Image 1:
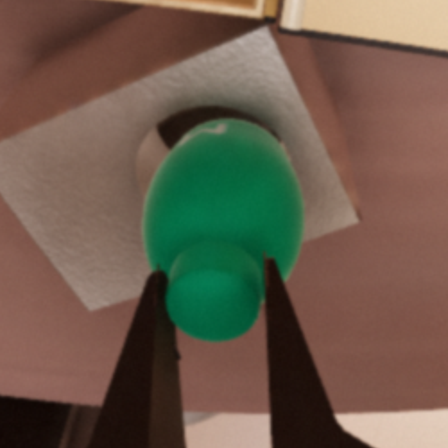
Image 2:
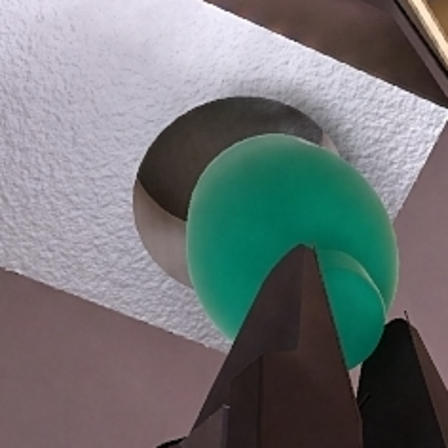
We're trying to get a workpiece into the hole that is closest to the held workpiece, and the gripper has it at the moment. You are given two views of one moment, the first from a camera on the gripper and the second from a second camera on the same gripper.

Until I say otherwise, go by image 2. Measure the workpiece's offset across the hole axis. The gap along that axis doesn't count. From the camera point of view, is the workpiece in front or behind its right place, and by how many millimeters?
Behind, 2.0 mm

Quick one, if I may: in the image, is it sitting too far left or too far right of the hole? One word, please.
right

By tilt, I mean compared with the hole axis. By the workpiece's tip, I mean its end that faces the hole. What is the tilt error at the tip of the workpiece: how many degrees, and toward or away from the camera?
3° away from the camera

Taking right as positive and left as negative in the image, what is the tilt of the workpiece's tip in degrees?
-5°

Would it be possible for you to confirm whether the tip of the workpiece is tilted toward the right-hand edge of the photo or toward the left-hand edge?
It is tilted toward the left-hand edge.
